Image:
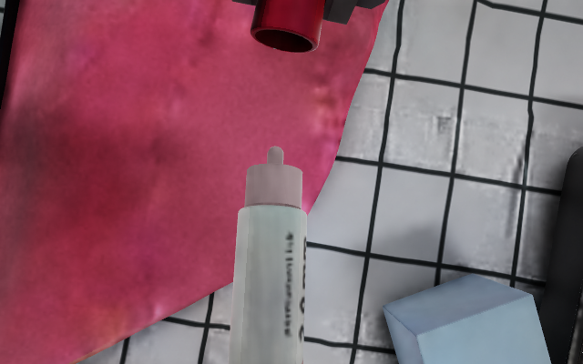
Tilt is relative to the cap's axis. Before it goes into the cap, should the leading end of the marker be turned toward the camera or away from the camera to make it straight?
toward
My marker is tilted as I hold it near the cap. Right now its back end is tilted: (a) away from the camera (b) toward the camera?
b
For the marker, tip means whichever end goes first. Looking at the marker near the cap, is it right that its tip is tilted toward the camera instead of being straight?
No
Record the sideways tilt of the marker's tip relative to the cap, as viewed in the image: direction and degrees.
Left, 7°
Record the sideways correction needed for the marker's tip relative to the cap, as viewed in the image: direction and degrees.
Right, 7°
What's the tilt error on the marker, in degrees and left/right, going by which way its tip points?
7° left
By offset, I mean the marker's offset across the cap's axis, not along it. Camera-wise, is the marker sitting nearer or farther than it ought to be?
nearer
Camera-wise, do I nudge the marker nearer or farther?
farther
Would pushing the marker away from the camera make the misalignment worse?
No
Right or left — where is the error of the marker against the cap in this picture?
Right
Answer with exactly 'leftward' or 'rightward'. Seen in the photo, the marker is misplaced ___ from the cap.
rightward
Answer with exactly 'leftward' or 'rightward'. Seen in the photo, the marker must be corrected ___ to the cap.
leftward
